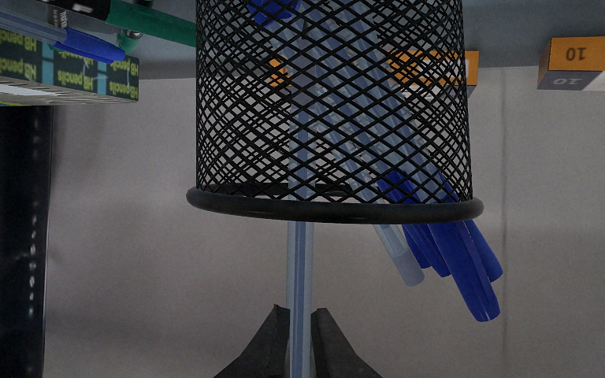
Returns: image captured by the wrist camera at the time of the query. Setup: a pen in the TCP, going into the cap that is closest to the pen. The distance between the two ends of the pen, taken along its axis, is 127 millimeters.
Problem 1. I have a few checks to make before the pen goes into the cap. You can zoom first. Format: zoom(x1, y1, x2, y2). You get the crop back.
zoom(250, 0, 370, 120)
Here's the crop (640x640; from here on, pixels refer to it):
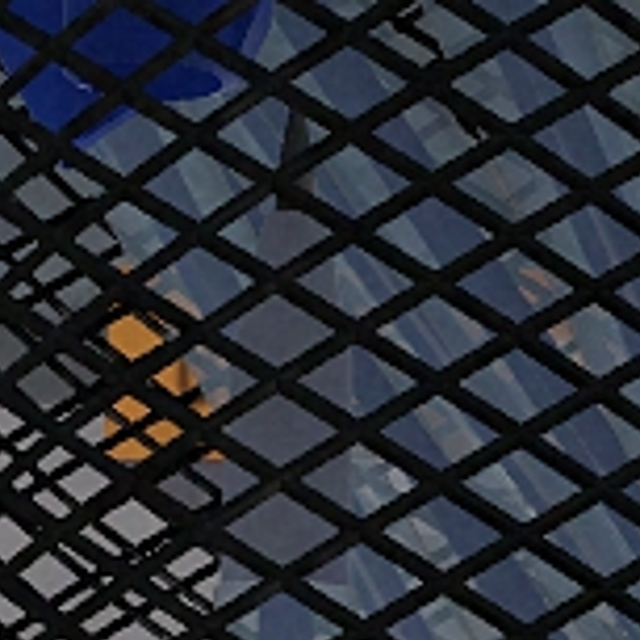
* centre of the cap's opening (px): (151, 80)
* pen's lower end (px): (297, 99)
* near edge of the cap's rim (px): (150, 59)
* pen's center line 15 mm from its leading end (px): (290, 394)
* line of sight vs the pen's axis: 75.2°
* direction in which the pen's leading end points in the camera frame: [0.03, -1.00, -0.06]
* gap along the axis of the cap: 1.2 mm
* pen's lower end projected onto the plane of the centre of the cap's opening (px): (298, 74)
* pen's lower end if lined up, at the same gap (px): (150, 104)
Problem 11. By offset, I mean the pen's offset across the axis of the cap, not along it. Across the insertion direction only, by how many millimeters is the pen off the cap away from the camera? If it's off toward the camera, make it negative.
-2.2 mm
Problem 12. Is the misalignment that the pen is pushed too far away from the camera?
No
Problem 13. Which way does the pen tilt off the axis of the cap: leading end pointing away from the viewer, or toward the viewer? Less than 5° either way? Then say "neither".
neither
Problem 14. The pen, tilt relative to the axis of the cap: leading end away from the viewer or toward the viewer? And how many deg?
0.0°
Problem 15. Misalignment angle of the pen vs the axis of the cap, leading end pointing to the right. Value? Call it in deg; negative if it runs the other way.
-0.6
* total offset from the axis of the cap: 7.9 mm
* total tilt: 0.6°
